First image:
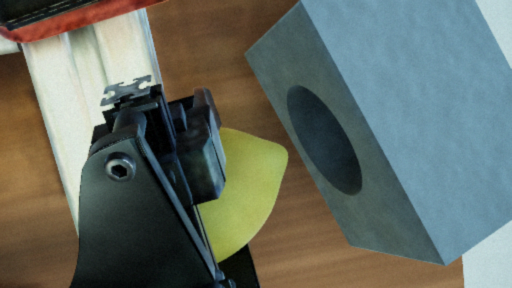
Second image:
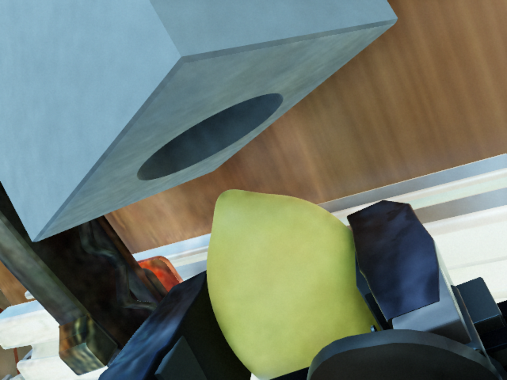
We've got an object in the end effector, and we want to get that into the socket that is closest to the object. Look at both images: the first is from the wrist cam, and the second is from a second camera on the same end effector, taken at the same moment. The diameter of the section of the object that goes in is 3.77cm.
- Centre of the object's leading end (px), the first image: (286, 150)
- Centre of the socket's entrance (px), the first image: (322, 141)
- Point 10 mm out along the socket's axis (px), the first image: (296, 157)
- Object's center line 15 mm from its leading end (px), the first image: (242, 173)
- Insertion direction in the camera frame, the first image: [0.84, -0.48, 0.25]
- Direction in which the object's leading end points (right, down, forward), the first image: [0.89, -0.45, 0.06]
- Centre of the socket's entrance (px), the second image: (211, 138)
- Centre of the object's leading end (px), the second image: (222, 192)
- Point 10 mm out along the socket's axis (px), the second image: (232, 175)
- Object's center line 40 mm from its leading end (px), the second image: (319, 323)
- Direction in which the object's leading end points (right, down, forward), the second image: [-0.59, -0.80, -0.09]
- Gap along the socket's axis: 12.4 mm
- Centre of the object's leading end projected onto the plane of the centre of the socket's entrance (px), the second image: (197, 147)
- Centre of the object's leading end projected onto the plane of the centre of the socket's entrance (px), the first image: (320, 131)
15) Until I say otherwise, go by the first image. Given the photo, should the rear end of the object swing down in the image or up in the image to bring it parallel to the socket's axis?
Down
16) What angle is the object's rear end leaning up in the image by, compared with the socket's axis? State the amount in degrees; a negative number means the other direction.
4
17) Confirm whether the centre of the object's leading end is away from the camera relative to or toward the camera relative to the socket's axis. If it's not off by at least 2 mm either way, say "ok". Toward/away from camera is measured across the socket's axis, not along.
Toward
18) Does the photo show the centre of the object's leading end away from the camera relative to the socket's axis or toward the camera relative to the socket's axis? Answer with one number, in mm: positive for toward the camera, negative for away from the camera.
2.8
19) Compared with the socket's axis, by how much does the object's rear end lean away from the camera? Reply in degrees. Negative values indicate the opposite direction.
11
